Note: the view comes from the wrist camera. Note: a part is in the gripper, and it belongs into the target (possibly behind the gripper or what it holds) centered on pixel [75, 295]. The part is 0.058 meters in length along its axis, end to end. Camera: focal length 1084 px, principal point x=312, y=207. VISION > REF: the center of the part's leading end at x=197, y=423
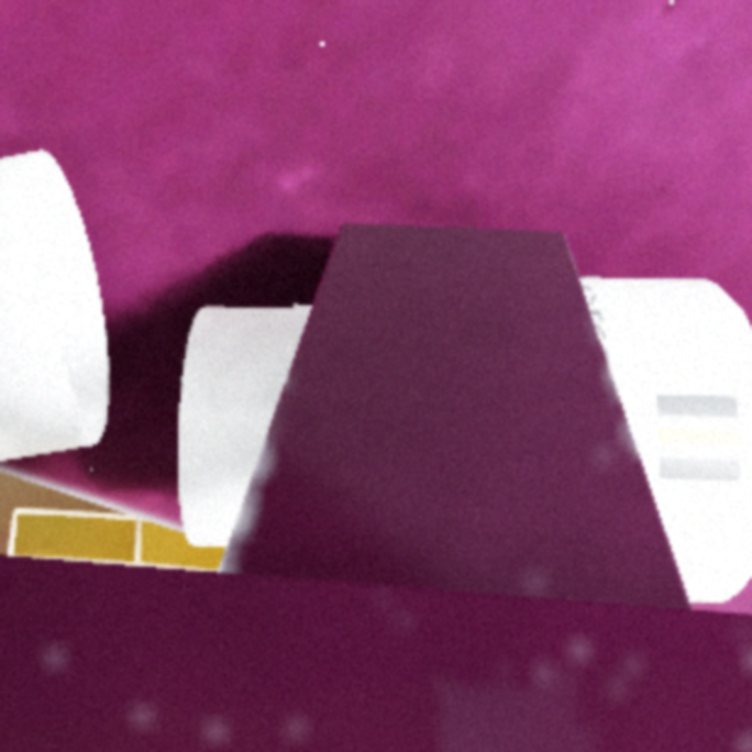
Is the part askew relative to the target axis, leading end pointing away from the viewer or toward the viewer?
away

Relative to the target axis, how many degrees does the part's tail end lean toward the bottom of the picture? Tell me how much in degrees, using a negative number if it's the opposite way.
12

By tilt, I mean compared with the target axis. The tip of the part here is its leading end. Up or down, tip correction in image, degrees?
Down 12°

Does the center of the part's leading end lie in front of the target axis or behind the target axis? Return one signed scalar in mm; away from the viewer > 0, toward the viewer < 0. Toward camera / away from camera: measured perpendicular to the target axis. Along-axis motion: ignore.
8.5

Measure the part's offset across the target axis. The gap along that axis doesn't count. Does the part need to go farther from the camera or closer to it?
Closer to the camera, by 8.5 mm.
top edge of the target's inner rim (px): x=55, y=172
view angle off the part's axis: 81 deg
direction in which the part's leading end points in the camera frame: [-1.00, -0.01, 0.05]
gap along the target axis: 9.3 mm
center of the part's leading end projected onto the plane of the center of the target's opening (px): x=115, y=439
